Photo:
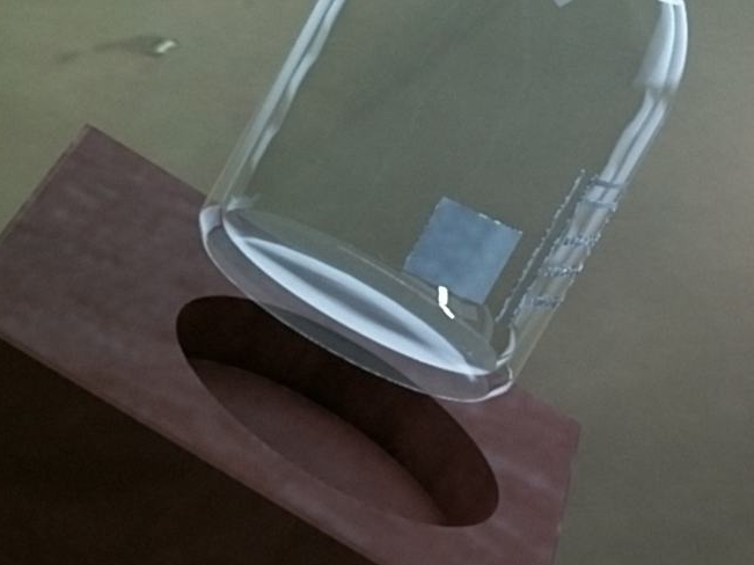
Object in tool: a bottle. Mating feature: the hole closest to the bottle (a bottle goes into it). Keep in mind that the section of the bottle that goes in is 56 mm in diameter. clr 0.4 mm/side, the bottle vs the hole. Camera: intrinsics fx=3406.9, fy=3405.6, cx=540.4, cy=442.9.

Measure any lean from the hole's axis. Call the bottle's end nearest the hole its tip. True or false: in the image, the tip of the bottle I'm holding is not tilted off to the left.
True
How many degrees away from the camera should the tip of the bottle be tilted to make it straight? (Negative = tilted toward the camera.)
6.1°
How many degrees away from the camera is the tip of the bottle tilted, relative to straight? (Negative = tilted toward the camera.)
-6.1°
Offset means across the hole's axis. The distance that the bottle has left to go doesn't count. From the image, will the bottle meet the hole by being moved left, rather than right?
No
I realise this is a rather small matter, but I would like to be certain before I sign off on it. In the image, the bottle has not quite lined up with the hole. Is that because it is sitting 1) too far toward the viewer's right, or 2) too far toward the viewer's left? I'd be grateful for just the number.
2
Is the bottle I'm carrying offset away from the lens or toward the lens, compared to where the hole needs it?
It's offset away from the lens.
